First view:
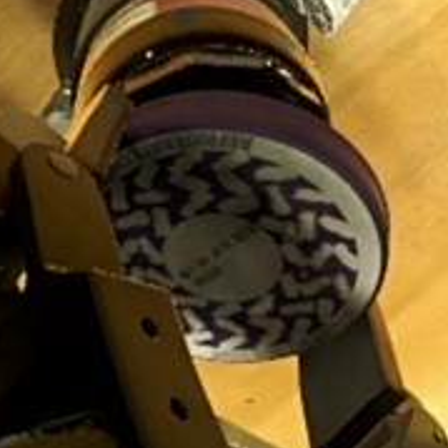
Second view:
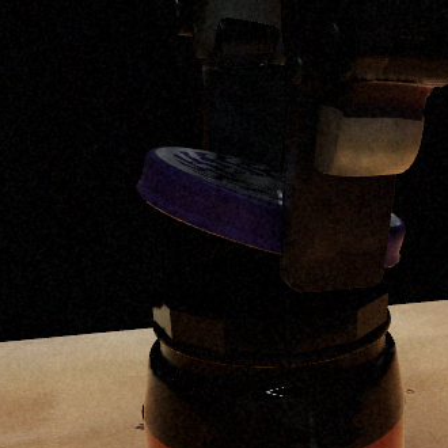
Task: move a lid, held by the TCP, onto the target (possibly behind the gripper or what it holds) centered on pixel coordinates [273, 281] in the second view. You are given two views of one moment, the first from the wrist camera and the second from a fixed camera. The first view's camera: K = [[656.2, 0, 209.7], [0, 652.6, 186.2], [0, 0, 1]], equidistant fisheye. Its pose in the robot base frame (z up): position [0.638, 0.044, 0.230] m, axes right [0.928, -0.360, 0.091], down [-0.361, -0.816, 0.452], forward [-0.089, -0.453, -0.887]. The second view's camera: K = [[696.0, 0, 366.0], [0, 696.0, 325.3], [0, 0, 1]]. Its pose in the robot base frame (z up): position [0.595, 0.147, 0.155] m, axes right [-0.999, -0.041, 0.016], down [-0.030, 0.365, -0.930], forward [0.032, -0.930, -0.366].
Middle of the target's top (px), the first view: (215, 189)
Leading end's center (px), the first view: (227, 231)
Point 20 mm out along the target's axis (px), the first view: (225, 235)
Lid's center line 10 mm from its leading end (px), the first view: (221, 264)
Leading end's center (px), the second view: (272, 222)
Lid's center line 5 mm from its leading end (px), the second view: (277, 203)
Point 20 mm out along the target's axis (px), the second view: (270, 204)
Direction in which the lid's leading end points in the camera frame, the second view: [-0.29, 0.91, 0.28]
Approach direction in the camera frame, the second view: [-0.02, 0.93, 0.37]
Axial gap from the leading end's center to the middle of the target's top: 14.8 mm
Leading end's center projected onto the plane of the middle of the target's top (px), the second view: (274, 278)
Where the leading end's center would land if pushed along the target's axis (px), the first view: (219, 198)

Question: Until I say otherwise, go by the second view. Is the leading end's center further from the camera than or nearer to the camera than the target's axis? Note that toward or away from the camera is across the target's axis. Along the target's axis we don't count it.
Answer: Further

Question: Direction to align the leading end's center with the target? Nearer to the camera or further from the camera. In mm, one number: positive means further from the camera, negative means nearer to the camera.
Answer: -2.5

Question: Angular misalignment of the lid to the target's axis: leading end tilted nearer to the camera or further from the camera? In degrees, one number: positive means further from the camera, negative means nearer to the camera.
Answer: -2

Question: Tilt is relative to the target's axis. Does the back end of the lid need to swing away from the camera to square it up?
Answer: No

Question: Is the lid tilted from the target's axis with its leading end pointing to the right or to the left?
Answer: Left

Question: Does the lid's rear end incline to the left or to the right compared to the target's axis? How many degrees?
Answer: Right, 16°

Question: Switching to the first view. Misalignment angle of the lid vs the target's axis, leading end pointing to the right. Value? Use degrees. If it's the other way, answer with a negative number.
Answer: +15

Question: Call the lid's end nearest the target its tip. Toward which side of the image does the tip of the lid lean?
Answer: Right
